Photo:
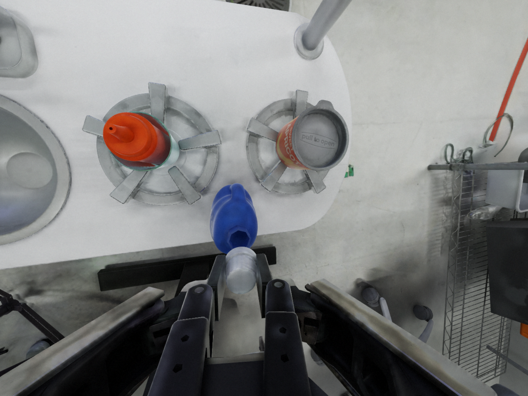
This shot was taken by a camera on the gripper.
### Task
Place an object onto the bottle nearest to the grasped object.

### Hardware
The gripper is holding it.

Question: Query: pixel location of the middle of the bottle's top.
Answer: (239, 240)
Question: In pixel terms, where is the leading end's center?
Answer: (241, 261)
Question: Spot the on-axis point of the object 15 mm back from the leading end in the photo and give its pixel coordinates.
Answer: (241, 273)
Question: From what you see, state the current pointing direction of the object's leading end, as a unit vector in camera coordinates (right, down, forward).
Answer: [-0.11, -0.21, 0.97]
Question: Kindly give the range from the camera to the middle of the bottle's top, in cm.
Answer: 15.9 cm
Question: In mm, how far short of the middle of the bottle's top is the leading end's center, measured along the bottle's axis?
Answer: 15.8 mm
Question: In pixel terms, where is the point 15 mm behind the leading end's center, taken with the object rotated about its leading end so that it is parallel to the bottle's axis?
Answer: (244, 271)
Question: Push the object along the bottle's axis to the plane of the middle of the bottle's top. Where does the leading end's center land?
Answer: (238, 252)
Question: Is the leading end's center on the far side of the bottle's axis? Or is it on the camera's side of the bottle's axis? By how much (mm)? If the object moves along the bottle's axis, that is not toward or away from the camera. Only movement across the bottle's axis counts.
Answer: 10.3 mm to the far side
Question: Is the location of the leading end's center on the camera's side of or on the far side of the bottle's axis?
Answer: Far side
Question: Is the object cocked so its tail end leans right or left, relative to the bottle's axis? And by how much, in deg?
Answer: 8° left
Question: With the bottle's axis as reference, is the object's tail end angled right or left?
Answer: Left
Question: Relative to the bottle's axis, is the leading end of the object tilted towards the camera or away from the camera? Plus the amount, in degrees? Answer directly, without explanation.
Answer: 2° towards
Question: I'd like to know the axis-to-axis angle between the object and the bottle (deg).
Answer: 8
